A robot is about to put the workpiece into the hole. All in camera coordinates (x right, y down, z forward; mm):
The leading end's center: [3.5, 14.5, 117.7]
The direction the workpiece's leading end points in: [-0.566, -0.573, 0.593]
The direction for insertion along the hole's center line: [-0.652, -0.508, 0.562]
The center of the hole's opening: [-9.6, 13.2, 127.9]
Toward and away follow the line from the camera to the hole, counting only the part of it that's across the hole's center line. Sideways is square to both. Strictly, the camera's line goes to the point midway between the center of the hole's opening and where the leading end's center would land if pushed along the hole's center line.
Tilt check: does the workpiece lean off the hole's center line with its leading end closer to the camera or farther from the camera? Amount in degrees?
2° farther
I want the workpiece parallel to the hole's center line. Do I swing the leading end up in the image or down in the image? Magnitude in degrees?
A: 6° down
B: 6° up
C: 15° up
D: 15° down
A
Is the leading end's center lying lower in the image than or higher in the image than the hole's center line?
Higher
